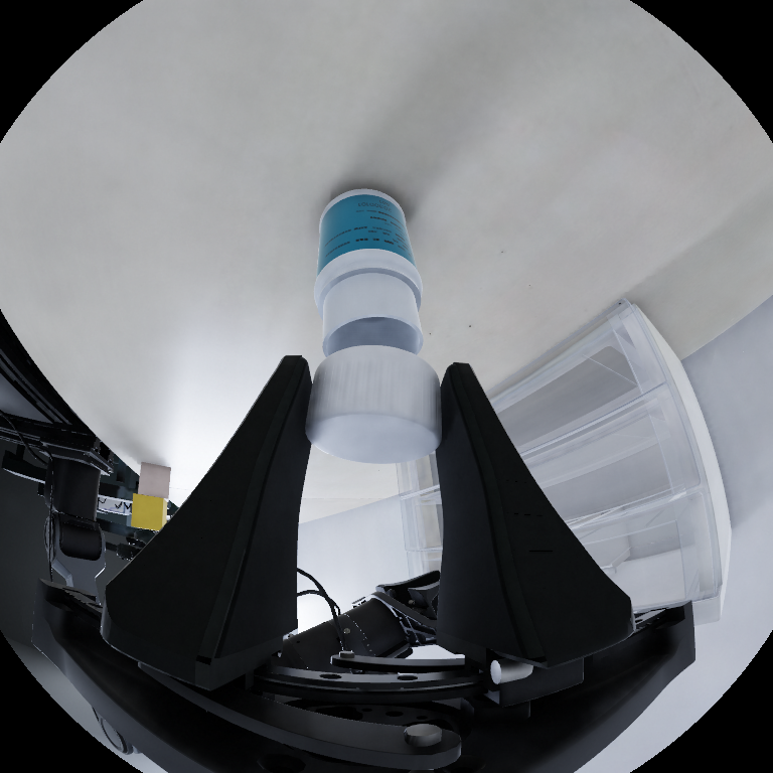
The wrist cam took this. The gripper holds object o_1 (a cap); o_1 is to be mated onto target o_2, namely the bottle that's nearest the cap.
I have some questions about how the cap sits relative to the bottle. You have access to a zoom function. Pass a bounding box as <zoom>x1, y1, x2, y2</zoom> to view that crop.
<zoom>270, 270, 470, 470</zoom>
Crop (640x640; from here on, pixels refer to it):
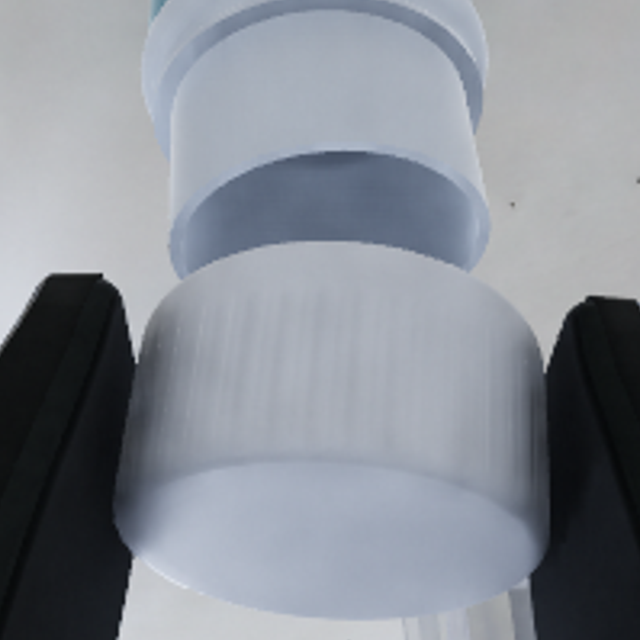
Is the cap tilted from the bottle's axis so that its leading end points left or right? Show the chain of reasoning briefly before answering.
Leading end at (342, 367)
10 mm back along its center line: (335, 466)
If it were straight, that would be at (352, 470)
The difference has a component of 16.5 px left
At about 11.82 px/mm, that's 16.5 / 11.82 = 1.4 mm
Its back end leans asin(1.4 / 10) = 8° that way, so its leading end points right
Answer: right
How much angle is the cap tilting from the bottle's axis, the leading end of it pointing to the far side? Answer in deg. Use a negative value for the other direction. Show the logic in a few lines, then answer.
If it were straight, the cap would be seen about 62° from end-on
It's seen about 57° from end-on
Its back end leans 62 - 57 = 5° to the near side, so its leading end points to the far side
Answer: 5
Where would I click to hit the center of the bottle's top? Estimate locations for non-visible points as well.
(330, 247)
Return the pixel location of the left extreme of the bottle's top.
(170, 263)
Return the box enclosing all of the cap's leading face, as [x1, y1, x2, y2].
[143, 237, 541, 460]
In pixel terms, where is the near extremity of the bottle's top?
(320, 141)
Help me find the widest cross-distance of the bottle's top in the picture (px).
323 px
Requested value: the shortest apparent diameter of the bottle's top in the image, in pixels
185 px
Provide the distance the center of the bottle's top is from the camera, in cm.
9.6 cm
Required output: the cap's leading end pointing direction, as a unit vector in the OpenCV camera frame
[0.04, -0.84, 0.54]
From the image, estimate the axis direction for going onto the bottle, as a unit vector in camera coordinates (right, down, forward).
[-0.10, -0.88, 0.46]
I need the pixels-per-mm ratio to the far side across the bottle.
6.0
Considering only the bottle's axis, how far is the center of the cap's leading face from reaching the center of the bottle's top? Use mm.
12.8 mm
